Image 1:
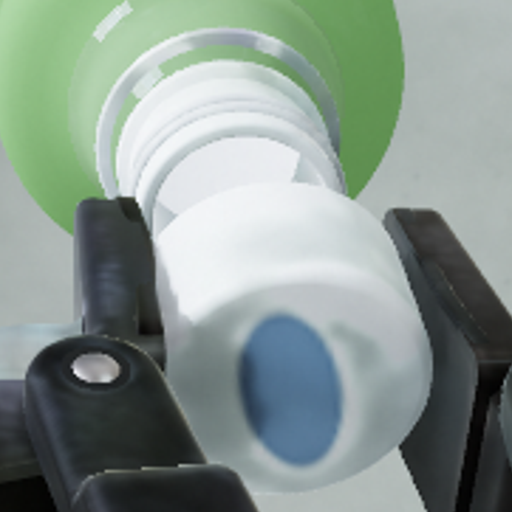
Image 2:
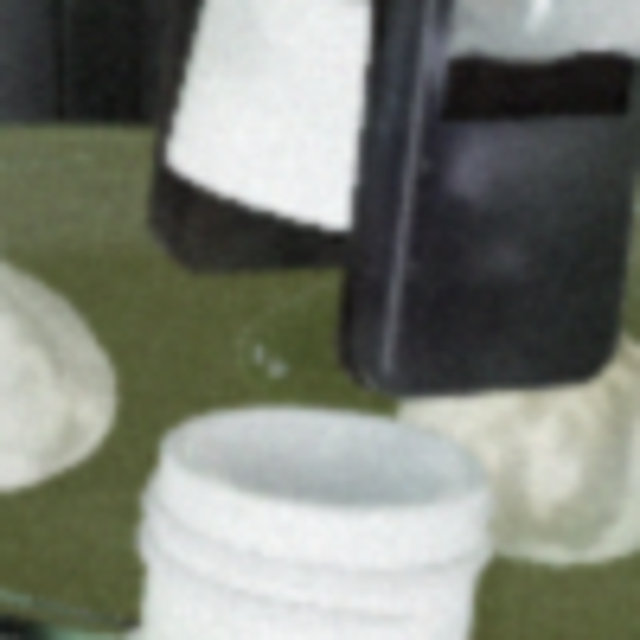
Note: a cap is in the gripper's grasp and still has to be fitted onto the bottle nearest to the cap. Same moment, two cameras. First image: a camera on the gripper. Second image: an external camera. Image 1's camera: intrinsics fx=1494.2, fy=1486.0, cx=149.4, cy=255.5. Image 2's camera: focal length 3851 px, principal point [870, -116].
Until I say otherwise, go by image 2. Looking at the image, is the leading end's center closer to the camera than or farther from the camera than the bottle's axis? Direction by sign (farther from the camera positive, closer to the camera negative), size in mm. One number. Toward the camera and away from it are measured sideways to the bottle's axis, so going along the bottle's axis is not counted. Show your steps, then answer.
Image 2: leading end at [355, 198], bottle at [326, 454]
Image 1: leading end at [267, 297], bottle at [241, 221]
Let g be the gap along the axis, d the offset away from image 2's camera, and s the offset to the right in image 2
s ≈ -0.1 mm
In image 2 it looks 19.9 mm out along the axis: 0.95 g + 0.3 d = 19.9
In image 1 it looks 0.0 mm across the axis (right is positive): 0.63 d - 0.78 s = 0.0
Solving: g = 21.0 mm, d = -0.1 mm
So: -0.1
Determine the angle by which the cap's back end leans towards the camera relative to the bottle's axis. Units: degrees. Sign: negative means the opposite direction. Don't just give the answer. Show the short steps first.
If it were straight, the cap would be seen about 76° from end-on
It's seen about 80° from end-on
Its back end leans 80 - 76 = 4° farther from the camera, so its leading end points closer to the camera
So: -4
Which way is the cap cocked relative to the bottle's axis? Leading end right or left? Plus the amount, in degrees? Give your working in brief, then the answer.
Leading end at [355, 198]
10 mm back along its center line: [385, 75]
If it were straight, that would be at [370, 74]
The difference has a component of 14.5 px right
At about 12.94 px/mm, that's 14.5 / 12.94 = 1.1 mm
Its back end leans asin(1.1 / 10) = 6° that way, so its leading end points left
So: 6° left
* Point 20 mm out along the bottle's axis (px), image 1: [266, 294]
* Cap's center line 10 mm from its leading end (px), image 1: [281, 351]
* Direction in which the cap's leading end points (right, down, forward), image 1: [-0.08, -0.55, 0.83]
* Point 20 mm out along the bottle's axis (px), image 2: [355, 209]
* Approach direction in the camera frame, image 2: [-0.13, 0.98, 0.15]
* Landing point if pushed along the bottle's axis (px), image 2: [325, 455]
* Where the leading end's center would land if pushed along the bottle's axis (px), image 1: [241, 219]
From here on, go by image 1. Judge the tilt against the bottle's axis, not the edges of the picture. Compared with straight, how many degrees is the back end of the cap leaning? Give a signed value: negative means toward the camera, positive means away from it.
+7°
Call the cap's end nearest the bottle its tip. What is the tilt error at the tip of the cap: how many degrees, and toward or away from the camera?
7° toward the camera
